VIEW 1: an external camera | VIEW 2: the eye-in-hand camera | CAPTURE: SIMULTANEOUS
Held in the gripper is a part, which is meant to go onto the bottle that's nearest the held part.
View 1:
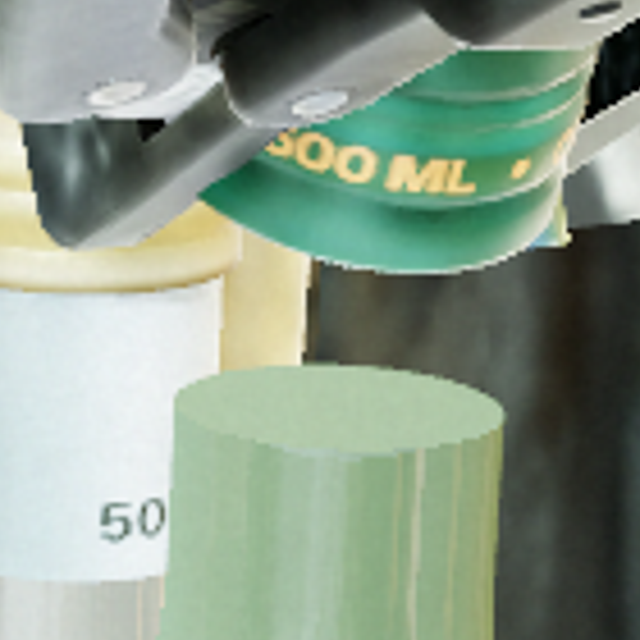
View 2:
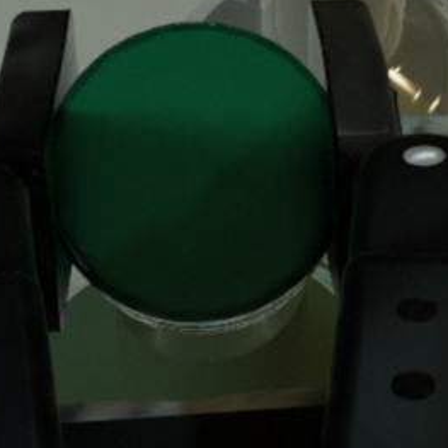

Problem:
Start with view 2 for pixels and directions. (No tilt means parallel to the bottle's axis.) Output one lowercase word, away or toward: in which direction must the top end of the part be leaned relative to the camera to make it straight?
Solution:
away
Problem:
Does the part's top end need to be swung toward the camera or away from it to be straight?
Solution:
The top end needs to be swung away from the camera.
